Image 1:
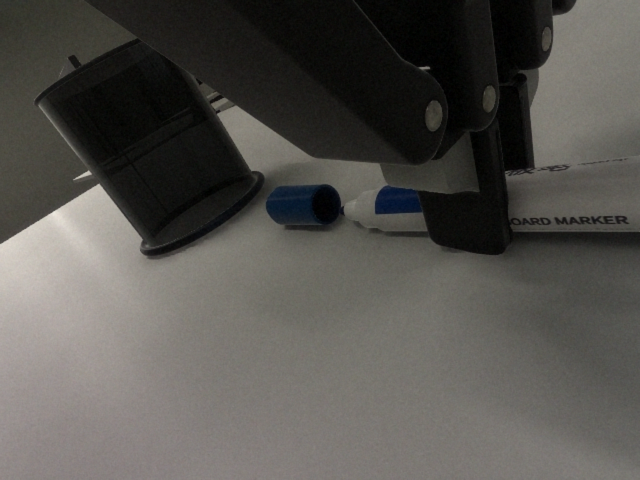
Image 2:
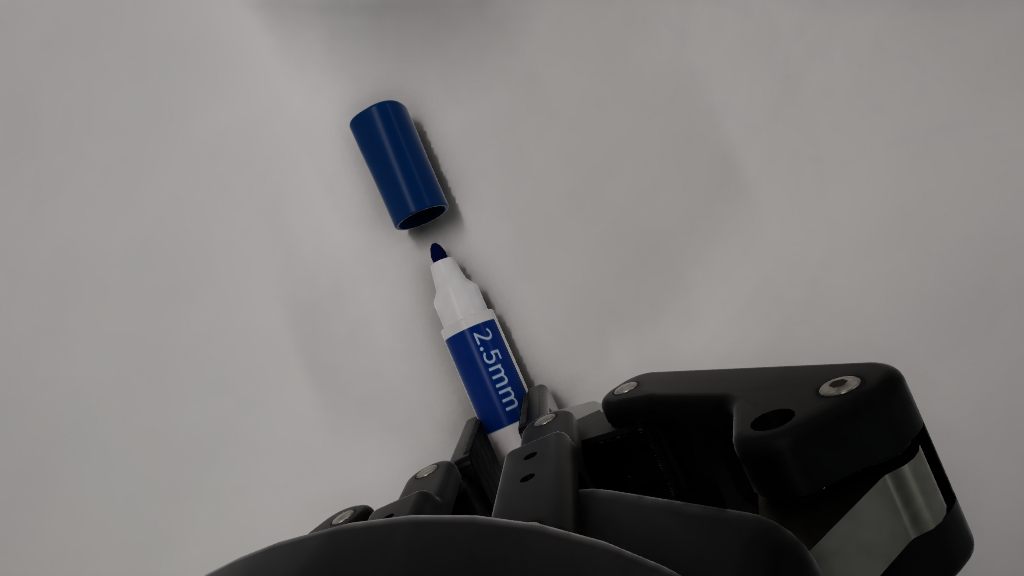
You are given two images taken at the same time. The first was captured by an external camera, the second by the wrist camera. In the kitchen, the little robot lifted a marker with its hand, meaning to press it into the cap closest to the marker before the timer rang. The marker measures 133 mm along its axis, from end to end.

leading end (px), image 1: [340, 210]
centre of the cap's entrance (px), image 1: [326, 204]
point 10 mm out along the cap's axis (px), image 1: [342, 204]
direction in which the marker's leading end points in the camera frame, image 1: [-0.60, -0.02, 0.80]
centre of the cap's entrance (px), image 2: [422, 217]
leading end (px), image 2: [433, 243]
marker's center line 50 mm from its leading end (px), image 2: [504, 408]
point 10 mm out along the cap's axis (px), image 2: [436, 250]
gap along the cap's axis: 7.3 mm
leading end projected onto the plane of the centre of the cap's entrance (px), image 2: [423, 220]
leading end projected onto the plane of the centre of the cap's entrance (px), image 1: [328, 210]
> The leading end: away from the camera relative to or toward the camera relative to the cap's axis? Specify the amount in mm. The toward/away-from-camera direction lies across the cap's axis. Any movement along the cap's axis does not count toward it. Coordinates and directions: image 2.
away, 2.8 mm
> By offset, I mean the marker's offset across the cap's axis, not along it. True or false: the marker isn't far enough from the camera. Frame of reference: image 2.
False
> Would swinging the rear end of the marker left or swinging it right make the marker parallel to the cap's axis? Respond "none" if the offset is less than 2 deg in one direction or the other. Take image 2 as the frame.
none
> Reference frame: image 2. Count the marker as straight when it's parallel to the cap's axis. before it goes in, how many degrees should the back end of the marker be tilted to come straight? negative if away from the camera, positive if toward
-2°
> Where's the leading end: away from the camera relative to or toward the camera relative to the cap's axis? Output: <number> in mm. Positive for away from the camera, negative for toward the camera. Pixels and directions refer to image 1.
+1.2
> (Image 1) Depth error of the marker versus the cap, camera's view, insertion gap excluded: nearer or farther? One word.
farther
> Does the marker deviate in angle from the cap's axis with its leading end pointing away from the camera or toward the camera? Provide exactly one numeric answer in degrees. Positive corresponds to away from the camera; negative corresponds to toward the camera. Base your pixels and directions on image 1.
+1
